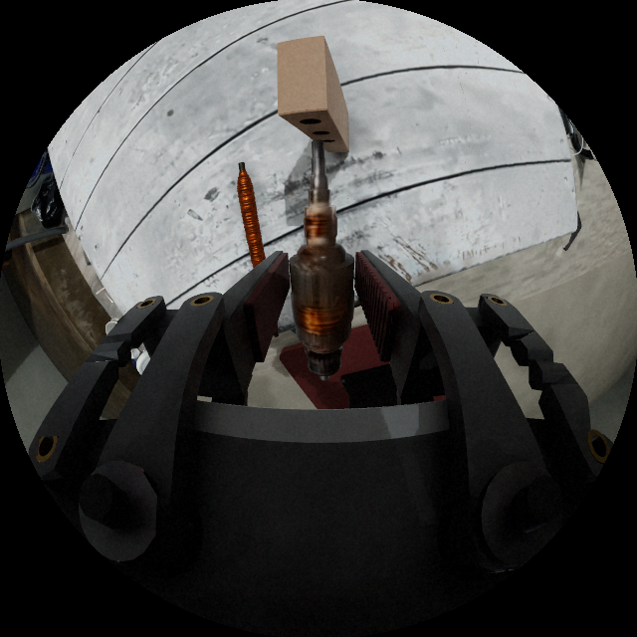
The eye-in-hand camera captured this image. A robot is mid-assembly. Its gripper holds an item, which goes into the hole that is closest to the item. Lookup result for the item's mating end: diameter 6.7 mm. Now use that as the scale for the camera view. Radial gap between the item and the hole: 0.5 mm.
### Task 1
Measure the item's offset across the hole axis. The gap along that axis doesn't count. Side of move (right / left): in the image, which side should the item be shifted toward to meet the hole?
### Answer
Right

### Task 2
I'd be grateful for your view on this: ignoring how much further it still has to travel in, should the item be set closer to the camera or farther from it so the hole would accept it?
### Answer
closer

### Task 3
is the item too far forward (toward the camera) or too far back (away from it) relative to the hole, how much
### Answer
too far back, 4.3 mm
